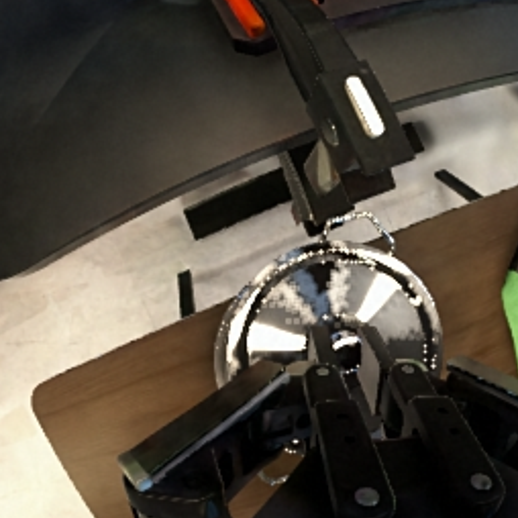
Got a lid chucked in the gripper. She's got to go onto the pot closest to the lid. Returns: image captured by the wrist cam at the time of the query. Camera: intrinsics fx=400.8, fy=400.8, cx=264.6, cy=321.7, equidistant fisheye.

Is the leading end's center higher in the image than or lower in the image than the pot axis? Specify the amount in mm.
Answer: higher, 8 mm
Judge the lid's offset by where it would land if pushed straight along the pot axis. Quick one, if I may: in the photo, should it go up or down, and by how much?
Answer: Down, 8 mm
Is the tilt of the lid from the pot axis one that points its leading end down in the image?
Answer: yes
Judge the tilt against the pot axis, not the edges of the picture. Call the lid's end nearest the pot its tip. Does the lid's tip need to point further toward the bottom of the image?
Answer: No
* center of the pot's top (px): [319, 362]
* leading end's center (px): [339, 351]
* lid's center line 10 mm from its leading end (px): [344, 352]
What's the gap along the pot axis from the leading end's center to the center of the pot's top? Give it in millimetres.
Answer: Hard to tell at this size: probably 0 to 19 mm. A closer look would settle it.
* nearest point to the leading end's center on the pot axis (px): [322, 368]
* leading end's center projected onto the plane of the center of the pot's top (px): [335, 346]
